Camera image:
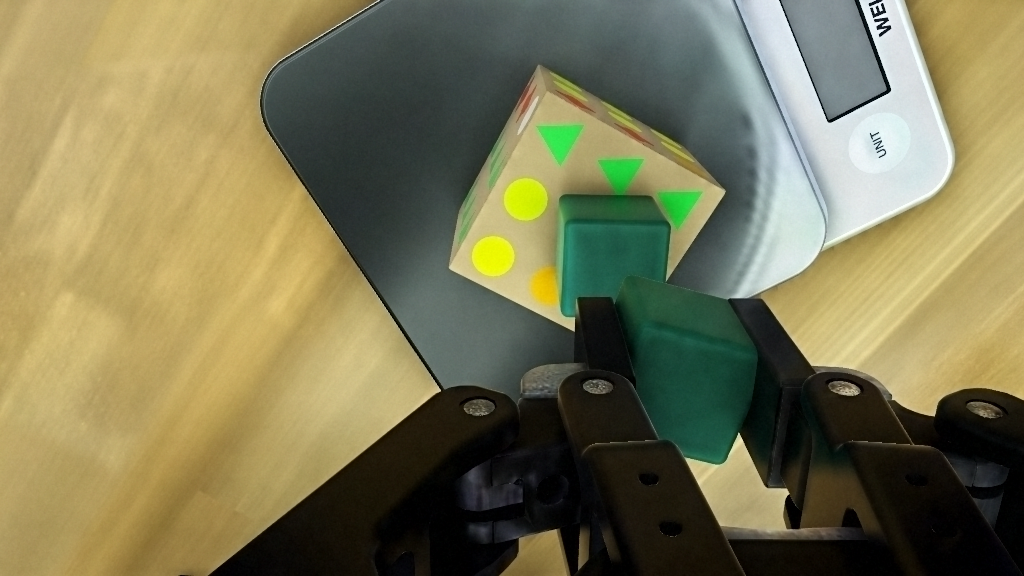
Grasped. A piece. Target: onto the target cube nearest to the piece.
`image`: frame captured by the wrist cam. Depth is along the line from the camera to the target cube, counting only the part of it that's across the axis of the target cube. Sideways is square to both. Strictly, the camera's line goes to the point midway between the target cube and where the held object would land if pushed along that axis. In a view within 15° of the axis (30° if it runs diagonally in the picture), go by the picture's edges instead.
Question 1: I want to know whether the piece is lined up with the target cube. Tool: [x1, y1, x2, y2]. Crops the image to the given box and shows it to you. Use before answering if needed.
[500, 160, 760, 420]
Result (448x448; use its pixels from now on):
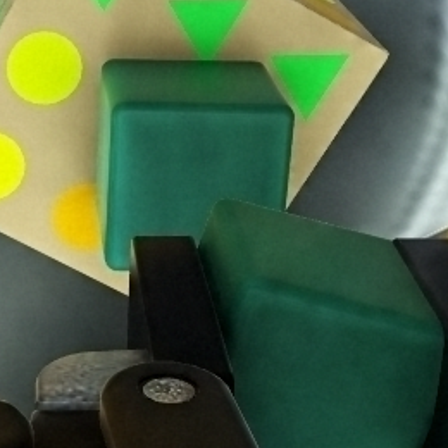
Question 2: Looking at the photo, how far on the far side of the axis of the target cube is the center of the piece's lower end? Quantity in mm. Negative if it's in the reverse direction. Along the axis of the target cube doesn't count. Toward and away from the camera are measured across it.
7
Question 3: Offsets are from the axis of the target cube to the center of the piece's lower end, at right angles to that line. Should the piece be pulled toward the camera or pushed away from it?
pulled
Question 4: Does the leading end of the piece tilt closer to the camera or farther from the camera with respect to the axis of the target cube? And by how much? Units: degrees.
0°
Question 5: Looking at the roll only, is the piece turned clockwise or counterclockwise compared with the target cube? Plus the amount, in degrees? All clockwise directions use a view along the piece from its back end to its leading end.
clockwise, 14°
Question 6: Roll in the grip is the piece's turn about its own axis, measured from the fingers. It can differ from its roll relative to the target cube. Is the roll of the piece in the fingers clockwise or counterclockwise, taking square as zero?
clockwise
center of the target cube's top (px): x=199, y=194
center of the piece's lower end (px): x=279, y=307
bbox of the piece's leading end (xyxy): [151, 189, 414, 416]
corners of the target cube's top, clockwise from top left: x=113, y=107, x=296, y=110, x=280, y=276, x=105, y=274
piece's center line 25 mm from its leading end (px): x=318, y=410
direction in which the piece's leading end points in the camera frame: [0.01, -0.39, 0.92]
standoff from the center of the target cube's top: 27 mm
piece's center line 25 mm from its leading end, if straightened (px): x=321, y=409
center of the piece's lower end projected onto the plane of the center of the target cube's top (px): x=245, y=224
